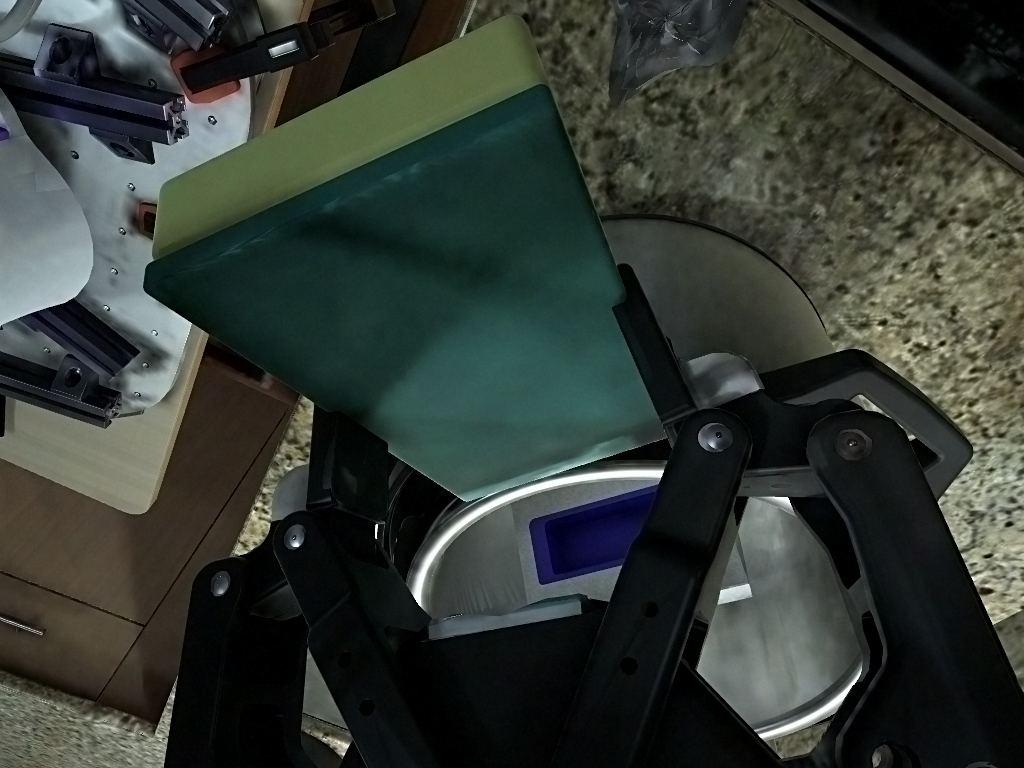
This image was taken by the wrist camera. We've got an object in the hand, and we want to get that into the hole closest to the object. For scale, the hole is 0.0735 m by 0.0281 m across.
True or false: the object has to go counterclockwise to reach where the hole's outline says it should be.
False.

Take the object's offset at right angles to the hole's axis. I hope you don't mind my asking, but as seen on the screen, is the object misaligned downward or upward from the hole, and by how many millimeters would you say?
Upward, 0.9 mm

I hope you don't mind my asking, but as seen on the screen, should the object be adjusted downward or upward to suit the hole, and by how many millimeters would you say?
Downward, 0.9 mm

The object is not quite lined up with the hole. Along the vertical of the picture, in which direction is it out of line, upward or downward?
Upward

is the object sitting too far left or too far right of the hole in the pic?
too far right
